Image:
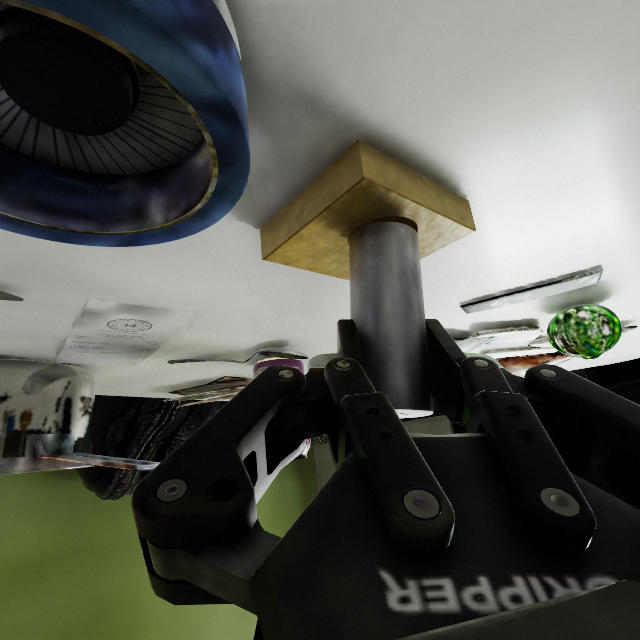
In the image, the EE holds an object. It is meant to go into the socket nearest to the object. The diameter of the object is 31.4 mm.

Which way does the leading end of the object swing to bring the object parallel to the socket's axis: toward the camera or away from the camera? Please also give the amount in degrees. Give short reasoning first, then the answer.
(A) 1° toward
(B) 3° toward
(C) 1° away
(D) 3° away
If it were straight, the object would be seen about 62° from end-on
It's seen about 59° from end-on
Its rear end leans 62 - 59 = 3° toward the camera, so its leading end points away from the camera
=> B
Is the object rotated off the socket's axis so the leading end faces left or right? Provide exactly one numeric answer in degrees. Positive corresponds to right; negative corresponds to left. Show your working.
Leading end at [383, 241]
50 mm back along its center line: [388, 345]
If it were straight, that would be at [401, 346]
The difference has a component of 12.1 px left
At about 2.42 px/mm, that's 12.1 / 2.42 = 5.0 mm
Its rear end leans asin(5.0 / 50) = 6° that way, so its leading end points right
=> 6
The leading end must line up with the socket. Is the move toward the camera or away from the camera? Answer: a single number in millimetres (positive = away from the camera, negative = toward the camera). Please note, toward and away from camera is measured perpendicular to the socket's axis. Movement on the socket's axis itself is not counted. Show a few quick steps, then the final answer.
Leading end at [383, 241], socket at [382, 236]
Gap along the axis ≈ 5.7 mm
Pushed straight in, it lands at [381, 230]
Its miss has a component of 5.5 px toward the camera
Scale that way ≈ 1.04 px/mm
Offset = 5.5 / 1.04 = 5.3 mm
=> 5.3
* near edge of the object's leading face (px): [380, 222]
